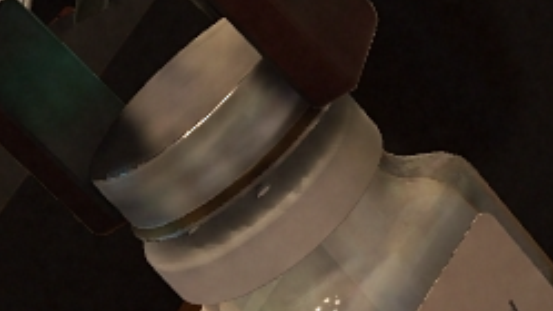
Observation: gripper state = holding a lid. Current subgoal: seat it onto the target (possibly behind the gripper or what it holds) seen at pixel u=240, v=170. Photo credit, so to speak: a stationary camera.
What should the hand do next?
Swing the lid's top 4° to the near side, pivoting on its bottom. Move the lid 2.8 mm left and 3.1 mm to the near side. Then guide it straight on.
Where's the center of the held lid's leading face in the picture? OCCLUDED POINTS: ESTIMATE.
[239, 142]
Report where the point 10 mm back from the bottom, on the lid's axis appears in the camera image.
[197, 96]
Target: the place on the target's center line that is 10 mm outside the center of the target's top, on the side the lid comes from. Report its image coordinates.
[199, 124]
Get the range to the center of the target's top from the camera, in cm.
24.1 cm
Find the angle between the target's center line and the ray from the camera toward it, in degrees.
68°
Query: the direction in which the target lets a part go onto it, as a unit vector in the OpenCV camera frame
[0.66, 0.69, 0.28]
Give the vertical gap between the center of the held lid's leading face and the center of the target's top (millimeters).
2.4 mm
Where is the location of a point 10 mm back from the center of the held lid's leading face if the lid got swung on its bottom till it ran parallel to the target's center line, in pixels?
[199, 96]
